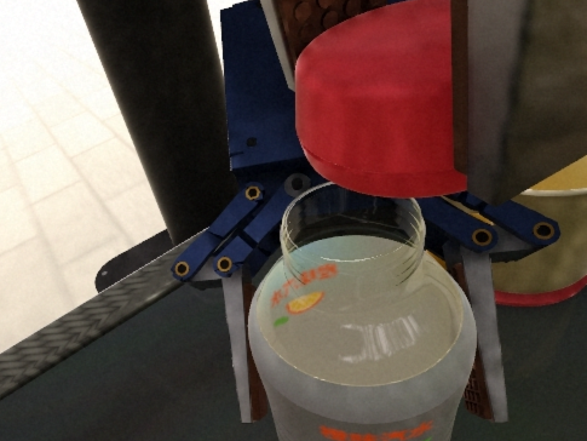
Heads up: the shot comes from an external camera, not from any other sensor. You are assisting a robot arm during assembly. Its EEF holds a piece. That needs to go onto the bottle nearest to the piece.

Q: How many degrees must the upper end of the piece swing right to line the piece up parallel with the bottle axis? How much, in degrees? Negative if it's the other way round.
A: 1
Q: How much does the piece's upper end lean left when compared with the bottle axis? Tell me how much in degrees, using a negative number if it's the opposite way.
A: 1
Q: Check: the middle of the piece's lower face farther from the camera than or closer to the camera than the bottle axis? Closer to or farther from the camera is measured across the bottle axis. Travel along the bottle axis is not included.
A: closer
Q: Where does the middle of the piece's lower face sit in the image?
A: [412, 137]
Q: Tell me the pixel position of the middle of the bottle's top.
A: [348, 216]
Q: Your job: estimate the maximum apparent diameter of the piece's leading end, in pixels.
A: 238 px
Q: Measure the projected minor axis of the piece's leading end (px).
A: 113 px
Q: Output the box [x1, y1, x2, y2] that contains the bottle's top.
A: [281, 178, 421, 262]
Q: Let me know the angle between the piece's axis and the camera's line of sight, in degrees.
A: 59 degrees
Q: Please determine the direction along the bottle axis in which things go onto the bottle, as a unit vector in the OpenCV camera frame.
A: [0.25, 0.72, 0.64]
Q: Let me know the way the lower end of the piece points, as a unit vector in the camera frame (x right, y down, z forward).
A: [0.28, 0.71, 0.64]
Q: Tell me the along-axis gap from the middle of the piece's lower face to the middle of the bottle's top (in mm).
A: 21 mm
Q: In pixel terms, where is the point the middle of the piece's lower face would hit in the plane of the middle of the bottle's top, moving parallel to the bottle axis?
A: [405, 225]
